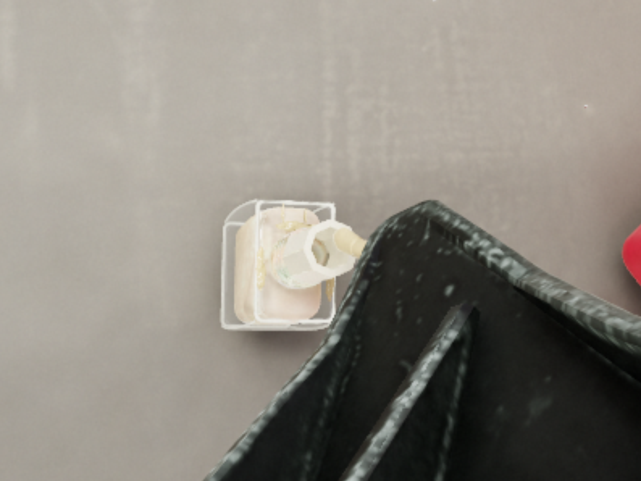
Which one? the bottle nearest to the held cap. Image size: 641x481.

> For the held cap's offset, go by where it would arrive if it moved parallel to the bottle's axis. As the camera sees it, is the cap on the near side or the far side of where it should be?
the far side

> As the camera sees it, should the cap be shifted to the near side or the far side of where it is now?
the near side

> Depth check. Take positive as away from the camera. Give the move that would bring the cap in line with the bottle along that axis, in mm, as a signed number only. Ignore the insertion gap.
-1

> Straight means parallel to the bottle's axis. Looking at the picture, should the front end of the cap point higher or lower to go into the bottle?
lower

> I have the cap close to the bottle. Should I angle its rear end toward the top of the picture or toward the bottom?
Top

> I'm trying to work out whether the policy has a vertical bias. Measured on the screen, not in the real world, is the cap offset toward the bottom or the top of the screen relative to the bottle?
Top
